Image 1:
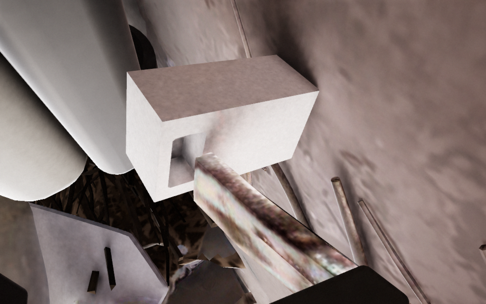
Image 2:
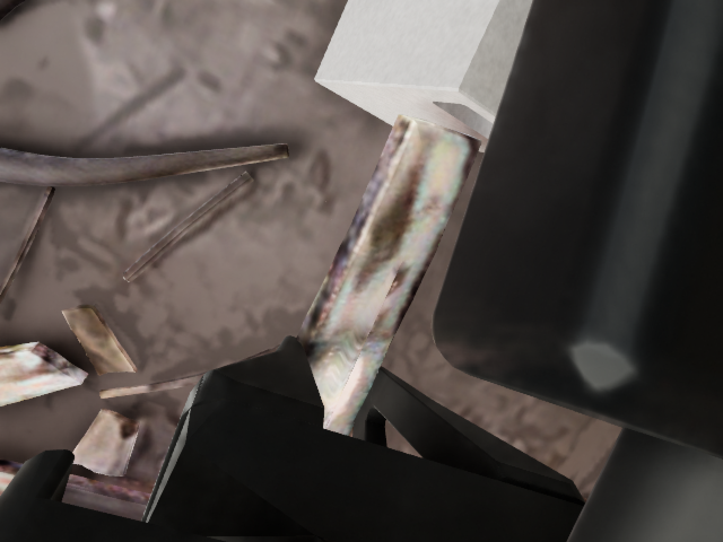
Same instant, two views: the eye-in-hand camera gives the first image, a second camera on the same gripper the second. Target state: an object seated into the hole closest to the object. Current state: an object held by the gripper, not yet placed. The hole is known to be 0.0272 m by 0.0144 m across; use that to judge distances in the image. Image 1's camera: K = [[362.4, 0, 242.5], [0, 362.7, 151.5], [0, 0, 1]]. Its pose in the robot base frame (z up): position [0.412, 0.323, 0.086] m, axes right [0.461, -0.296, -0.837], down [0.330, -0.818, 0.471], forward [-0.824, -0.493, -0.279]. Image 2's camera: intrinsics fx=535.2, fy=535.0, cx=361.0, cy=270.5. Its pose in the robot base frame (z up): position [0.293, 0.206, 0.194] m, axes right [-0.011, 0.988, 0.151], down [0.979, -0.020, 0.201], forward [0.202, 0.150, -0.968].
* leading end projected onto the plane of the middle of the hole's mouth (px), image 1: (197, 169)
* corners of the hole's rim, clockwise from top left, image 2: (428, 100), (464, 104), (540, 155), (501, 147)
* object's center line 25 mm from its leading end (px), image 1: (241, 209)
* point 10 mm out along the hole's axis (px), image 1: (198, 177)
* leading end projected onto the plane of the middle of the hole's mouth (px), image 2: (449, 112)
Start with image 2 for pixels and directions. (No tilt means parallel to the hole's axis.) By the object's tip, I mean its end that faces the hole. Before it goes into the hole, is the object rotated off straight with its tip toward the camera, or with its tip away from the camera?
It's rotated with its tip toward the camera.
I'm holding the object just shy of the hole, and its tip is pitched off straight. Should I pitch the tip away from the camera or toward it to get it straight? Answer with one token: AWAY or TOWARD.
AWAY
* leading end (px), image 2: (443, 124)
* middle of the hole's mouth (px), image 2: (484, 128)
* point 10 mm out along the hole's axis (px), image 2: (466, 166)
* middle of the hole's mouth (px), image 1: (186, 160)
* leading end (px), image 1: (200, 174)
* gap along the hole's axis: 3.0 mm
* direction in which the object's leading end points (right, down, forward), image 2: [0.37, -0.87, -0.31]
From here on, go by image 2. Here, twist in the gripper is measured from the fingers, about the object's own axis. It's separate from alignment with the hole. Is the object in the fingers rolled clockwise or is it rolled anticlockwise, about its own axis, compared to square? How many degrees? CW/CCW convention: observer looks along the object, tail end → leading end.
clockwise, 21°
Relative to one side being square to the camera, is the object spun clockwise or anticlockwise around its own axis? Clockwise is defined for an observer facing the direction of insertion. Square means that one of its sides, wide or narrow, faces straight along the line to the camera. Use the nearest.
clockwise
